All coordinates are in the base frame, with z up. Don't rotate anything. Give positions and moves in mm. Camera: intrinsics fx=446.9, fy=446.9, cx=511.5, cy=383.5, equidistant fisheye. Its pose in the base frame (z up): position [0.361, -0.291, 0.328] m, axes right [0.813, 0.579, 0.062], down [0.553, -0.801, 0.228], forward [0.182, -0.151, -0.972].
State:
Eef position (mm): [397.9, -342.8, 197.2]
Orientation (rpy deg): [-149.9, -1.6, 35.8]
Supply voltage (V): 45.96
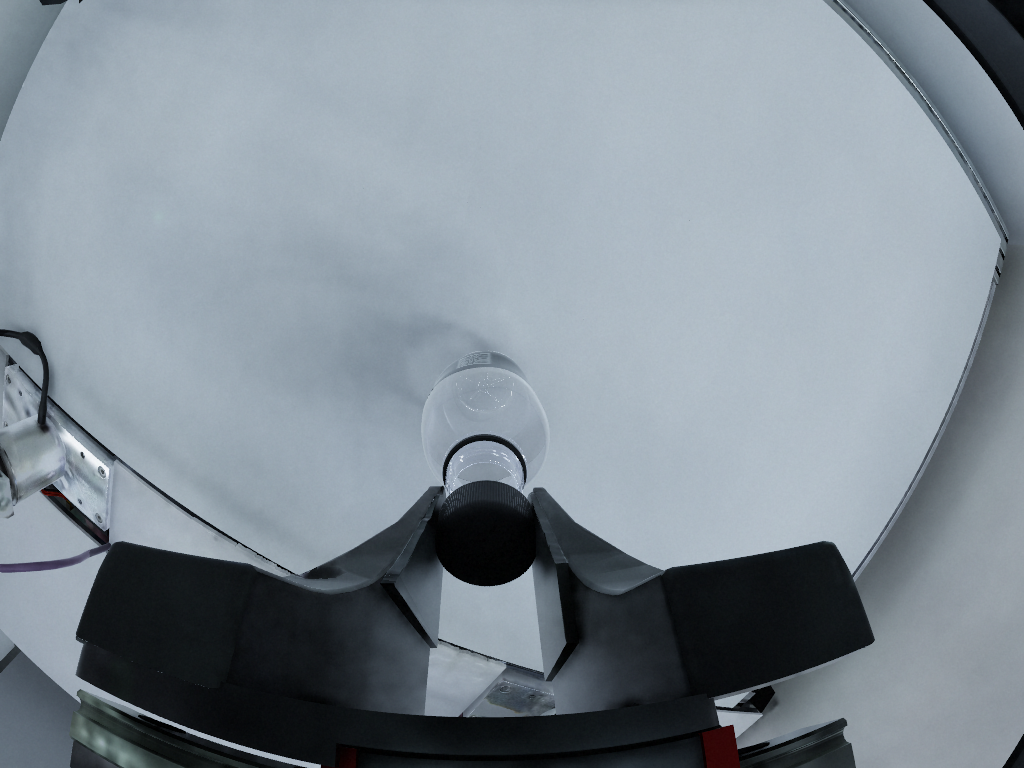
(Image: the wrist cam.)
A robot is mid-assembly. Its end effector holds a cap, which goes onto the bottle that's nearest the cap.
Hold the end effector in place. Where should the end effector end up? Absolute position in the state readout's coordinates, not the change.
[397.9, -342.8, 197.2]
